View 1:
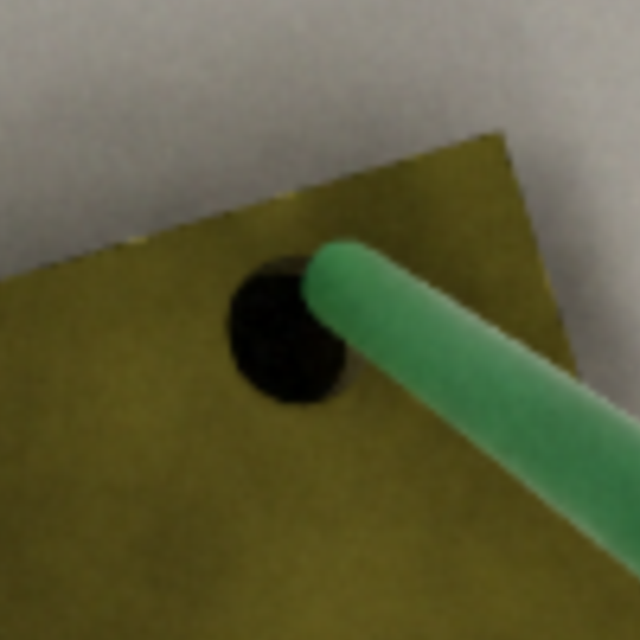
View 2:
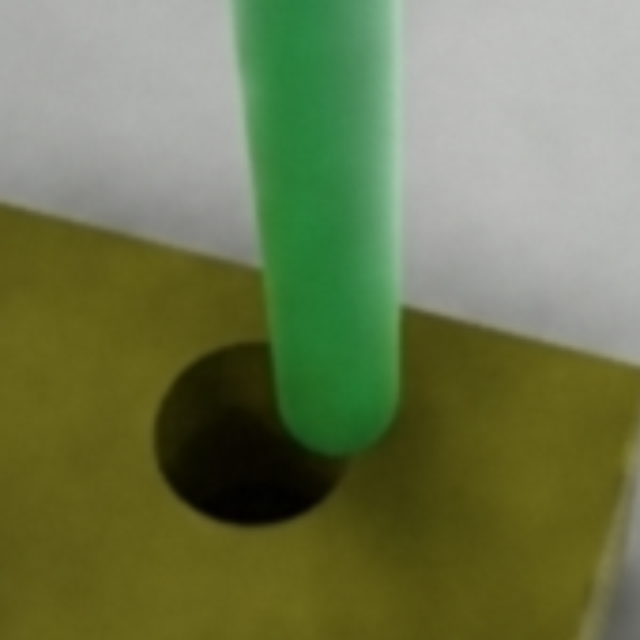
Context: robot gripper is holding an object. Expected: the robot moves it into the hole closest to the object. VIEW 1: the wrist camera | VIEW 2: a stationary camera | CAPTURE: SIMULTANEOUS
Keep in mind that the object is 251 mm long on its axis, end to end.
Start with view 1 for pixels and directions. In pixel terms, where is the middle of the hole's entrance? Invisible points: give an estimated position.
[299, 329]
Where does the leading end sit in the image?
[345, 285]
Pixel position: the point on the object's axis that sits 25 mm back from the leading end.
[425, 344]
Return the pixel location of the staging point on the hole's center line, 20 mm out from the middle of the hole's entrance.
[324, 314]
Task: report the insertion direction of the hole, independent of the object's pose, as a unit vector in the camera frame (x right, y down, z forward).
[-0.19, 0.16, 0.97]
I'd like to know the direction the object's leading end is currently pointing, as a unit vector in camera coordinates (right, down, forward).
[-0.33, -0.11, 0.94]
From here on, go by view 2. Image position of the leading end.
[338, 391]
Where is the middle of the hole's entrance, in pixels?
[255, 432]
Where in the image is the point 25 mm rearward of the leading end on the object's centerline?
[330, 285]
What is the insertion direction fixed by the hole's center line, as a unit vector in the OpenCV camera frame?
[-0.06, 0.61, 0.79]
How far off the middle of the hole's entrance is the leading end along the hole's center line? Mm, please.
3 mm
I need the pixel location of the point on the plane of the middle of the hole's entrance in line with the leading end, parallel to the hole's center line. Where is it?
[337, 418]
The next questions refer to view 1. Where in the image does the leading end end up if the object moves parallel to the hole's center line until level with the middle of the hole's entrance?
[341, 287]
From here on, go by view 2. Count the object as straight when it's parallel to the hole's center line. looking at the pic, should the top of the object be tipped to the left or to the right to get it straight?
right
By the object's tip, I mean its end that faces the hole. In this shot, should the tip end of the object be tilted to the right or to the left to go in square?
It should be tilted to the left.
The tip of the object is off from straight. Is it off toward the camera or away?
away
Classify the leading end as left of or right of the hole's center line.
Right
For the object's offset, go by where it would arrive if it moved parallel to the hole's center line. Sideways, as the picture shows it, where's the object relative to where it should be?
Too far right
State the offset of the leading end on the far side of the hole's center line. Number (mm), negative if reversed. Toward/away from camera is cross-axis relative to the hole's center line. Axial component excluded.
+1
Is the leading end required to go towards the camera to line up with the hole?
Yes
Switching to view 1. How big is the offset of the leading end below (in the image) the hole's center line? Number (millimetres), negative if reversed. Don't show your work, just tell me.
-4
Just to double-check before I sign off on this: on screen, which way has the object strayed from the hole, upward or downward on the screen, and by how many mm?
Upward, 4 mm
